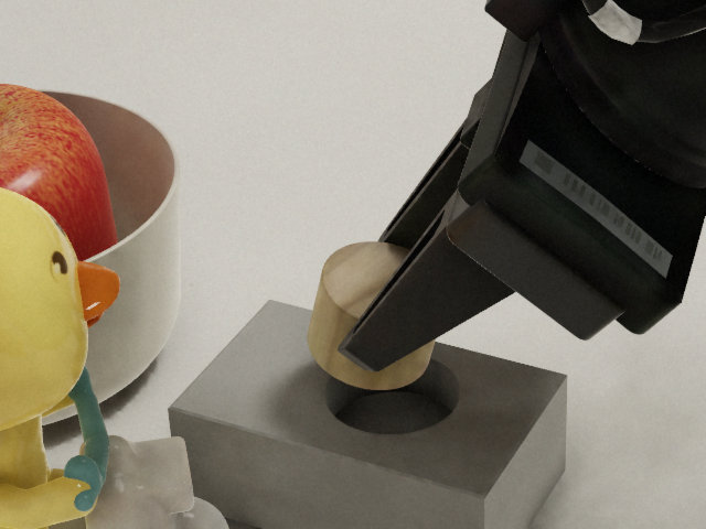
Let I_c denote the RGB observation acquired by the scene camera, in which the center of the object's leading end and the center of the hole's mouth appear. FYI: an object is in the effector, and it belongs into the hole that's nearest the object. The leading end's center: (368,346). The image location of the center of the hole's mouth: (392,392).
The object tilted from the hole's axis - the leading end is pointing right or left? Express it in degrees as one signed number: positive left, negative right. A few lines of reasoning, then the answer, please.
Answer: Leading end at (368,346)
20 mm back along its center line: (384,287)
If it were straight, that would be at (365,279)
The difference has a component of 18.5 px right
At about 4.1 px/mm, that's 18.5 / 4.1 = 4.5 mm
Its top leans asin(4.5 / 20) = 13° that way, so its leading end points left
=> 13
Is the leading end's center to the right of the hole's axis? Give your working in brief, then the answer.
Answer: Leading end at (368,346), hole at (392,392)
Gap along the axis ≈ 11.9 mm
Pushed straight in, it lands at (370,384)
Its miss has a component of 21.9 px left
Scale that way ≈ 3.95 px/mm
Offset = 21.9 / 3.95 = 5.5 mm
=> no
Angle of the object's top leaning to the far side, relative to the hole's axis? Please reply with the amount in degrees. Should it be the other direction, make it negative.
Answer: -8
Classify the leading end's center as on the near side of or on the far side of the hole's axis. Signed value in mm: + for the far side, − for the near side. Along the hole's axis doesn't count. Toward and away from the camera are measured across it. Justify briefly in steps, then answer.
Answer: Leading end at (368,346), hole at (392,392)
Gap along the axis ≈ 11.9 mm
Pushed straight in, it lands at (370,384)
Its miss has a component of 8.5 px to the far side
Scale that way ≈ 2.38 px/mm
Offset = 8.5 / 2.38 = 3.6 mm
=> 3.6
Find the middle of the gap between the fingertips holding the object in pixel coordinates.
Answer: (365,313)
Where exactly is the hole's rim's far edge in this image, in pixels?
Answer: (390,352)
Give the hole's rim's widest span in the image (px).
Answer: 136 px
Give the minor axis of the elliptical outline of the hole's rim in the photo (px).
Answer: 82 px
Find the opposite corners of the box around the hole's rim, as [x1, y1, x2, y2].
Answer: [324, 352, 460, 434]
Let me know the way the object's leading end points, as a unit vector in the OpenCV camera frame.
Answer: [-0.19, 0.74, 0.64]
